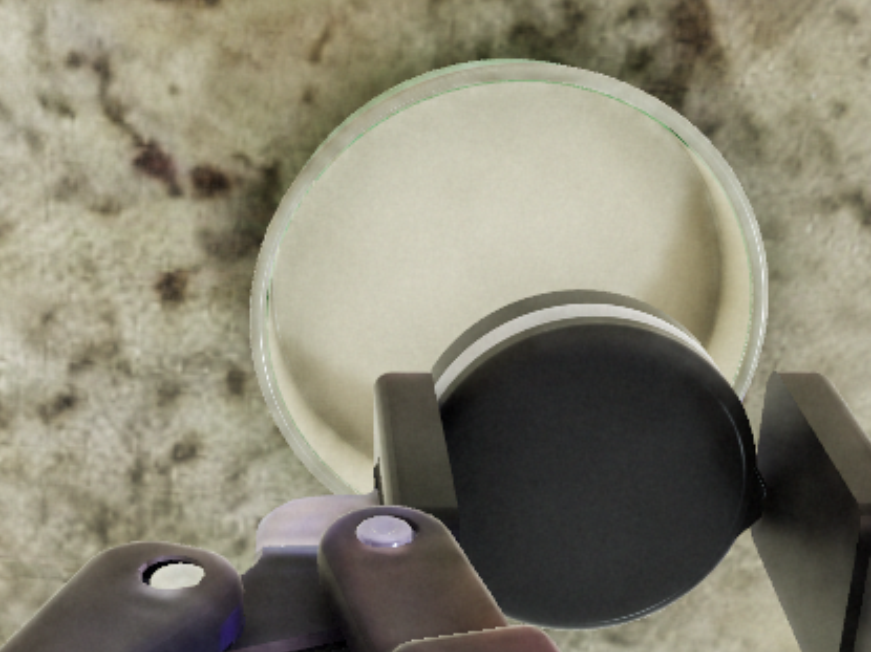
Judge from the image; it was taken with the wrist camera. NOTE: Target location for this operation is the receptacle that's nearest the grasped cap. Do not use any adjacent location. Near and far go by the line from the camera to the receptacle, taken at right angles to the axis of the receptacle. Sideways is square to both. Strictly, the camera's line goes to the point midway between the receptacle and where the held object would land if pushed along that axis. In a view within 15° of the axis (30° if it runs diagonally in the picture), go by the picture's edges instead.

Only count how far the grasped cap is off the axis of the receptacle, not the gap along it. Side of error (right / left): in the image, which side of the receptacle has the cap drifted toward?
Right
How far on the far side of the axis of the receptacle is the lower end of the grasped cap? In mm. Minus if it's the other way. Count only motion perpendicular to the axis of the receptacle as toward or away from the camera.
+5.3
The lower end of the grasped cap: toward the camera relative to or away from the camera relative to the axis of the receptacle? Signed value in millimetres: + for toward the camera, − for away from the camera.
-5.3
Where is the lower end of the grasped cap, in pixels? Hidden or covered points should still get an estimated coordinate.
[566, 438]
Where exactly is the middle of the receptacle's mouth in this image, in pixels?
[509, 324]
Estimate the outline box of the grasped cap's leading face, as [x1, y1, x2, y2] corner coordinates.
[407, 288, 726, 576]
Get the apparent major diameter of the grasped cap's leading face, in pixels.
323 px
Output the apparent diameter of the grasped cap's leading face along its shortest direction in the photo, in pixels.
284 px
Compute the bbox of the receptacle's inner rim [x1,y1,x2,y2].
[265, 80, 753, 539]
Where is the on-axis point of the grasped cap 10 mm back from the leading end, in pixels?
[582, 474]
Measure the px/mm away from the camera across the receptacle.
6.5
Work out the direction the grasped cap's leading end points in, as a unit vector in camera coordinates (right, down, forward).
[-0.02, -0.37, 0.93]
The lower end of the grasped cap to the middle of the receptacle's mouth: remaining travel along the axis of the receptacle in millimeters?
29.0 mm
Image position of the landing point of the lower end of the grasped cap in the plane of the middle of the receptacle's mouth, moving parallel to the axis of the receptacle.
[531, 351]
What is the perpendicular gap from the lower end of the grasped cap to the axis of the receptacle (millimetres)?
5.5 mm
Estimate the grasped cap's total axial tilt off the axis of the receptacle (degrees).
1°
